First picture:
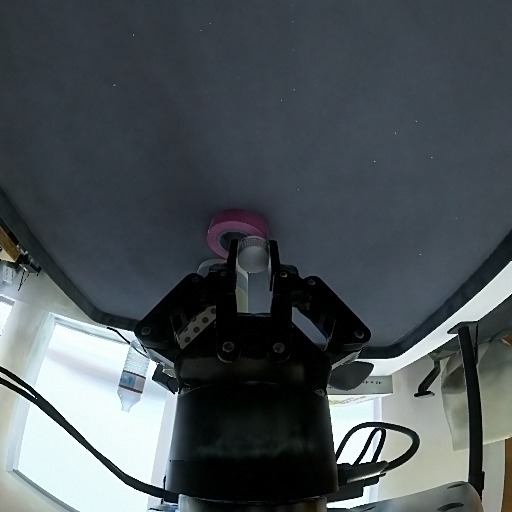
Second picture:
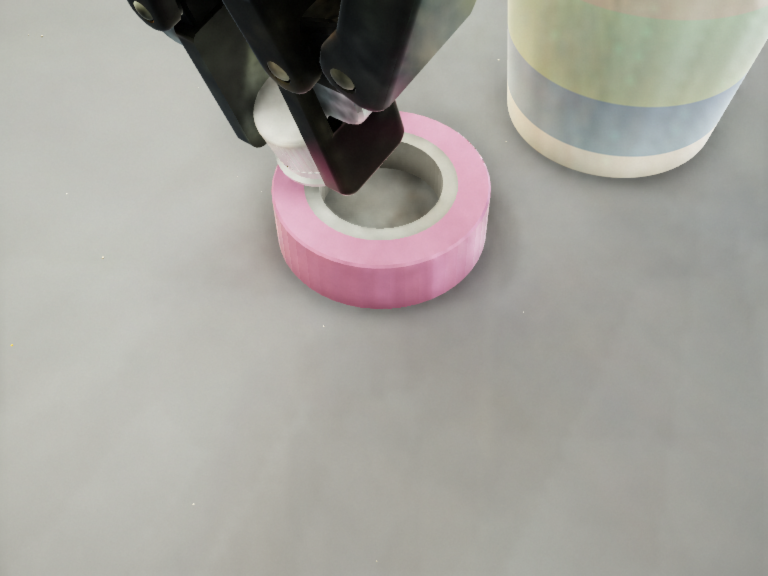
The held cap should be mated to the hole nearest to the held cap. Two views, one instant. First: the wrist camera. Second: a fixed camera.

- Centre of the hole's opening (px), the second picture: (380, 182)
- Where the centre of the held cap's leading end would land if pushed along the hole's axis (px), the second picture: (331, 154)
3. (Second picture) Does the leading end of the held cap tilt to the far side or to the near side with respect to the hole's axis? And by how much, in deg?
10 degrees to the far side
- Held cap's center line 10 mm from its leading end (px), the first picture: (253, 256)
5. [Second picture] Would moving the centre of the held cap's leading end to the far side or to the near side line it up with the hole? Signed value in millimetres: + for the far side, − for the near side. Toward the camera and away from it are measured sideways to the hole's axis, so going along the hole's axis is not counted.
-10
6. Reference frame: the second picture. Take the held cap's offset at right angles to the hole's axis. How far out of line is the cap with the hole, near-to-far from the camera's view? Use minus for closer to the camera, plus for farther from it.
+10 mm
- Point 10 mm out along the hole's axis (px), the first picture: (234, 252)
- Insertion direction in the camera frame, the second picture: [0.01, 0.62, 0.79]
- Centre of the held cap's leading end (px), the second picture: (329, 138)
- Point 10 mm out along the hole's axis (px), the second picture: (380, 151)
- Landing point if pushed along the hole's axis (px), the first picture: (254, 244)
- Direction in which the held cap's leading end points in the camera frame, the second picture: [0.31, 0.43, 0.85]
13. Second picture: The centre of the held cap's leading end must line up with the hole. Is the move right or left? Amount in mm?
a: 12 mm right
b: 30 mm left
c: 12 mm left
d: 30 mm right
a
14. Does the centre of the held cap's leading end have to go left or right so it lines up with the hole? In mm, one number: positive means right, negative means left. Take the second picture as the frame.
12
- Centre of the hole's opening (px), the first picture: (236, 243)
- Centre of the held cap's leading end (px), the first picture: (253, 249)
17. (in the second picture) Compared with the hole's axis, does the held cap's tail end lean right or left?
Left
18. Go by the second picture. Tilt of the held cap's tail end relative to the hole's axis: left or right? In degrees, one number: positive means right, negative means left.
-18
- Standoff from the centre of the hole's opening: 5 mm
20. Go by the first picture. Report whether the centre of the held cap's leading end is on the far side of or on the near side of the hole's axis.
Near side
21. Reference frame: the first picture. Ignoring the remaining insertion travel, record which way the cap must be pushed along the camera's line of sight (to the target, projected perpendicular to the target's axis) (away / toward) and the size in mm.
Away, 2 mm
